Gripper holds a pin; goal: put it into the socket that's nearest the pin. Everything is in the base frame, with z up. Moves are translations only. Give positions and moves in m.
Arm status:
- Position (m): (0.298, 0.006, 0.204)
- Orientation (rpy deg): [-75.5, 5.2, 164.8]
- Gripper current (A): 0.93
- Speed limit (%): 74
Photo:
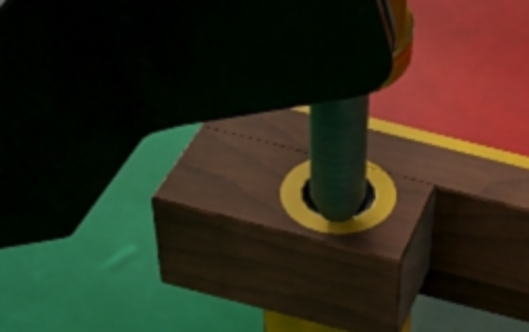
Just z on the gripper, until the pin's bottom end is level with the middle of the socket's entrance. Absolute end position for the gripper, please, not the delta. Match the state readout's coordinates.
(0.298, 0.006, 0.203)
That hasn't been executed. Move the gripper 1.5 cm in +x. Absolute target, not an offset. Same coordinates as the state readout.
(0.313, 0.006, 0.204)
